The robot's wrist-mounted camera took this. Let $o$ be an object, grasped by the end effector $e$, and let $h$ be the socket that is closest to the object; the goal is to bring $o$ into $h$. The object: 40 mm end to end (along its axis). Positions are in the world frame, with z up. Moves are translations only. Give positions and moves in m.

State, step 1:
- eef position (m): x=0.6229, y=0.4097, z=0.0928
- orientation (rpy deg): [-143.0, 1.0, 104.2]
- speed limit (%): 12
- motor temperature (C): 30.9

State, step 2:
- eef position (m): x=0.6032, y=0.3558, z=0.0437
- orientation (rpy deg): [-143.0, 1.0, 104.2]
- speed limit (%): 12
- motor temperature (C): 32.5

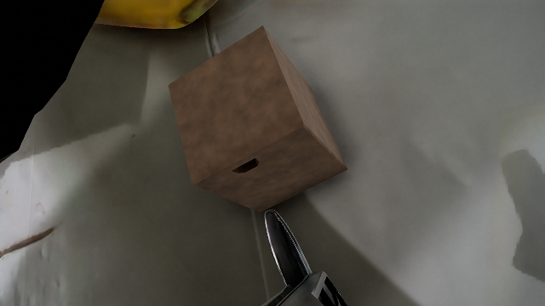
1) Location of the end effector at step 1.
x=0.6229, y=0.4097, z=0.0928
